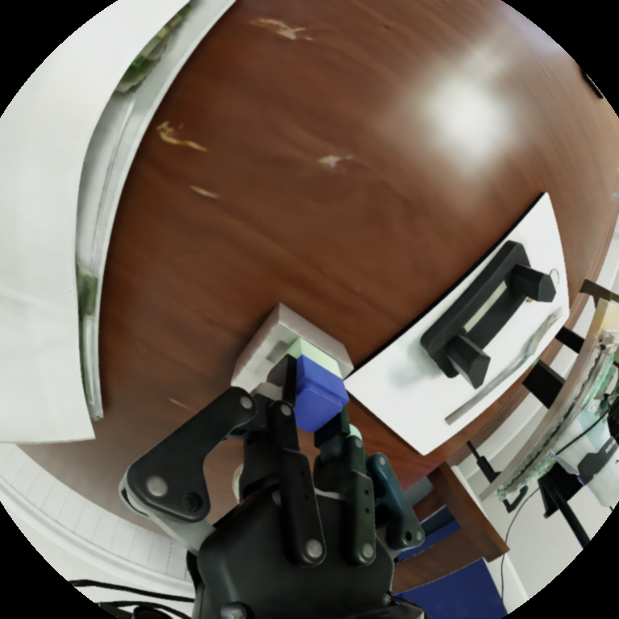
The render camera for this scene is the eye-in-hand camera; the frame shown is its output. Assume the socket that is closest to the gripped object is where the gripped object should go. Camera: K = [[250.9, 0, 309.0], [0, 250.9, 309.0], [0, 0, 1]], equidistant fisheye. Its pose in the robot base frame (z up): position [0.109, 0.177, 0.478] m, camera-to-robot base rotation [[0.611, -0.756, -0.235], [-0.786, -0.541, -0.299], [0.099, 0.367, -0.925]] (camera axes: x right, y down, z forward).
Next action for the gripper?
Turn the gripped object 2° counterclockwise, as seen from its tail end. Shift the gripped object 11.8 mm left and 2.5 mm to the far side. Then push it straight in.
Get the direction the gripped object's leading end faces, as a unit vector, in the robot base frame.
[0.02, 0.01, -1.00]
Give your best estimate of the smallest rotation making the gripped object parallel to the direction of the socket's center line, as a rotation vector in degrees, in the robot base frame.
[-1, 1, 0]
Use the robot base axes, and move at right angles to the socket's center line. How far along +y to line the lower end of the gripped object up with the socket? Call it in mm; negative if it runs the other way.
7.4
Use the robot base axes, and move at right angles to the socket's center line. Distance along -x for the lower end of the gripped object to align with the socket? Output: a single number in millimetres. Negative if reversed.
9.5
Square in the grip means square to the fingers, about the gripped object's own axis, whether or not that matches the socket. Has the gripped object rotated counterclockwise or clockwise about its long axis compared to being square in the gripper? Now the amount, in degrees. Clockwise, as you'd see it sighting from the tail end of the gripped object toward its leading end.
0°
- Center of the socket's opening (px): (286, 368)
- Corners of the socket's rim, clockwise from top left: (279, 339), (319, 363), (291, 393), (252, 372)
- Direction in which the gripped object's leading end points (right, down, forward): [-0.10, -0.39, 0.92]
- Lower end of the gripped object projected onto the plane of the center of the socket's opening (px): (303, 364)
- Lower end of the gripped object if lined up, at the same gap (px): (286, 369)
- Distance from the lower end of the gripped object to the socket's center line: 12.1 mm
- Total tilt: 1°
